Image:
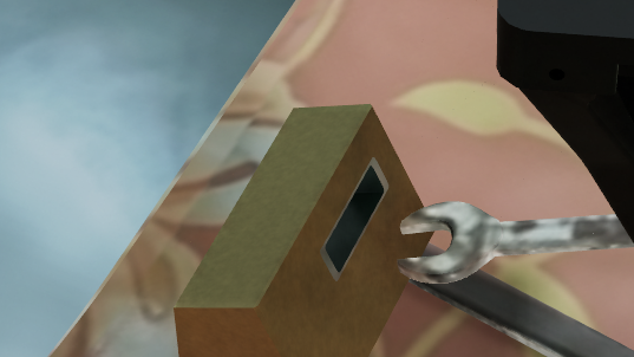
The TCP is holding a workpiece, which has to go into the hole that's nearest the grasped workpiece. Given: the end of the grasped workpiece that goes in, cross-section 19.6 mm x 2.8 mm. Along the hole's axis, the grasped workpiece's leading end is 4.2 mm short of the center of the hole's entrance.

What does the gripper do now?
Tilt the workpiece's back end 2° down in the image and 17° toward the camera, pivoting on its leading end. Twist it 7° clockwise, as seen from its back end. Move the workpiece 5.5 mm up in the image and 9.3 mm toward the camera. Then push it straight in.
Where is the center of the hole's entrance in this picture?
[355, 218]
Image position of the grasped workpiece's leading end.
[398, 245]
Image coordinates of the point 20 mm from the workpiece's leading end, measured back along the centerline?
[496, 239]
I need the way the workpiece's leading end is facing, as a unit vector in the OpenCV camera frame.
[-0.94, 0.07, 0.33]
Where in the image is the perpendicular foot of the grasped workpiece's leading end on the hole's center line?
[373, 218]
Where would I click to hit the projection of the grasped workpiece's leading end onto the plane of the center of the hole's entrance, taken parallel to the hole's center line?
[380, 245]
